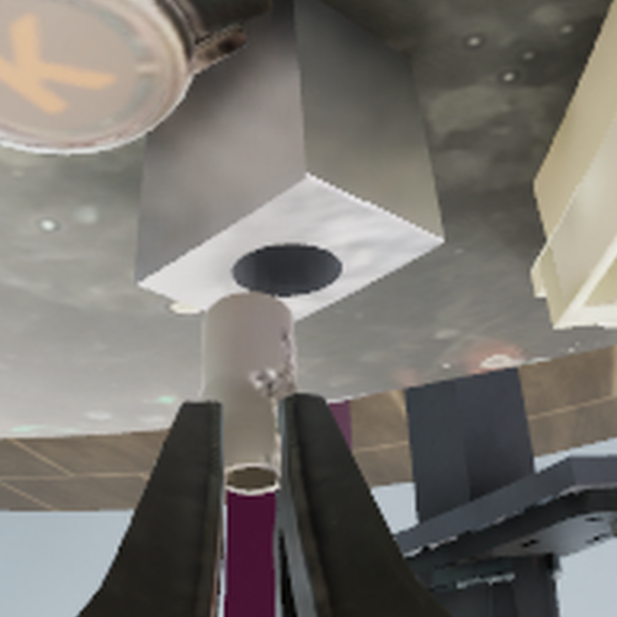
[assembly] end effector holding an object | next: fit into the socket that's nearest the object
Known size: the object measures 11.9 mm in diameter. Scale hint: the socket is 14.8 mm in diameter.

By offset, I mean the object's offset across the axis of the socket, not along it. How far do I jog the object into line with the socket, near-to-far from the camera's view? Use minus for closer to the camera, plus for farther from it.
-3.1 mm
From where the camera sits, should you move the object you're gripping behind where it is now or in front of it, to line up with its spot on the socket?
In front
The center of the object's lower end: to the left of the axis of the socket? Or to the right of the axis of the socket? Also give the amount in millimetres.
Left, 5.3 mm
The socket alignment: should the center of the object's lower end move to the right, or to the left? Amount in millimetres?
Right, 5.3 mm
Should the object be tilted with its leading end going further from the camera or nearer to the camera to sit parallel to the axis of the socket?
Nearer
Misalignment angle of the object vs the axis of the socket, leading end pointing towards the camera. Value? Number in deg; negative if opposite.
-12.7
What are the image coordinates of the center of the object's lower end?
(248, 318)
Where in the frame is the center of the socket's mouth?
(287, 271)
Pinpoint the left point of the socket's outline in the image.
(231, 273)
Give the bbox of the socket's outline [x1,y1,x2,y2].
[231, 243, 342, 297]
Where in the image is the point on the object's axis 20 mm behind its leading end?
(250, 444)
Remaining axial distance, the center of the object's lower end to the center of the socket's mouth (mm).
5.4 mm
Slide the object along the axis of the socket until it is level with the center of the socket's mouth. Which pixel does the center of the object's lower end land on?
(248, 283)
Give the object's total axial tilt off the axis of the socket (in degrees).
12.7°
